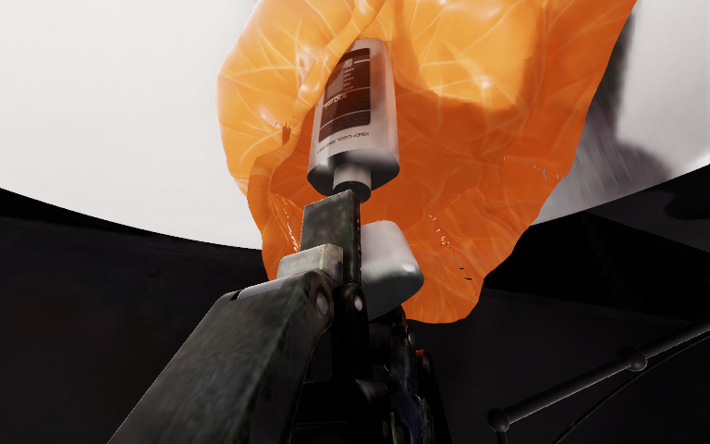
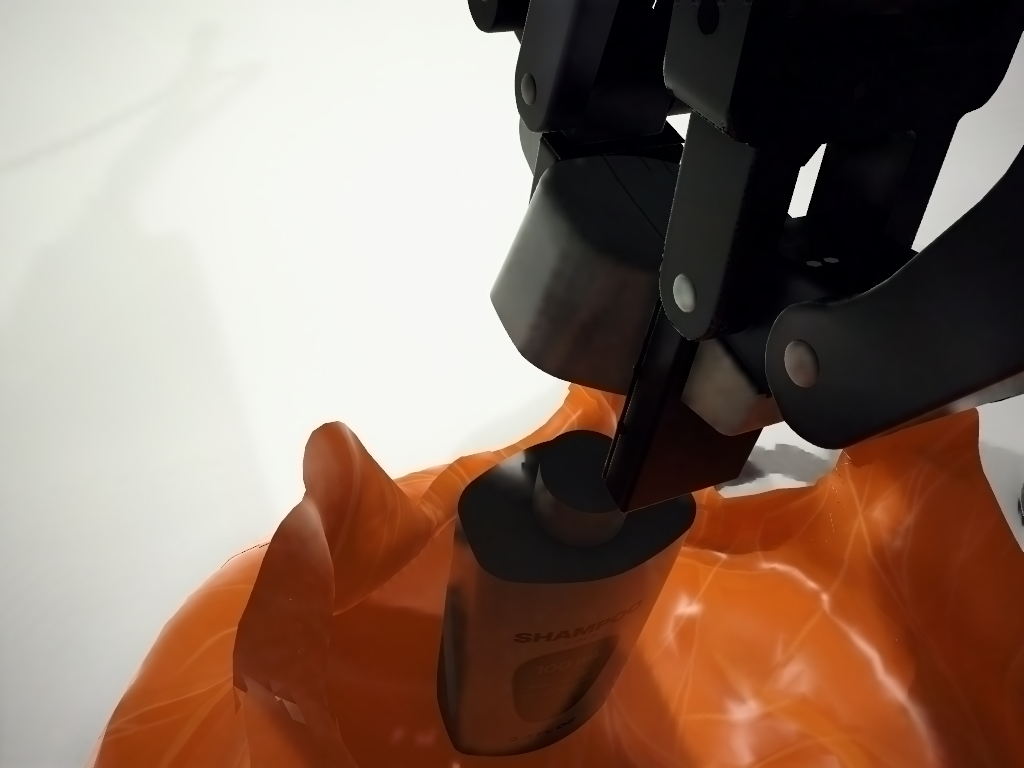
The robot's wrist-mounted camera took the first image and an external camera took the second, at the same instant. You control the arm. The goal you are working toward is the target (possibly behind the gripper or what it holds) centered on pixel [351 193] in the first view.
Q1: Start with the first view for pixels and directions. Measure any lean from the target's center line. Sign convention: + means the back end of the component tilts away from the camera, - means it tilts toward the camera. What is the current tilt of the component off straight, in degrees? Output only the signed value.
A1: -11
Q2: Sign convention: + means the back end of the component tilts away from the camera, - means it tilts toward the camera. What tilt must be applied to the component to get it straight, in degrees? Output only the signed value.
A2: +11
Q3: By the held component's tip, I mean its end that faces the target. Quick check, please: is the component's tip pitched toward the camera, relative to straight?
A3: No
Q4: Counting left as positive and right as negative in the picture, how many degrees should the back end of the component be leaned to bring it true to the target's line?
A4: 14°
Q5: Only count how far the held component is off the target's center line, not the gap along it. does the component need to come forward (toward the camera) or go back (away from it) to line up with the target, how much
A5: back, 2 mm
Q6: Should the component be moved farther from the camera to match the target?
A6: Yes
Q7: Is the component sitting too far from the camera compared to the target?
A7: No
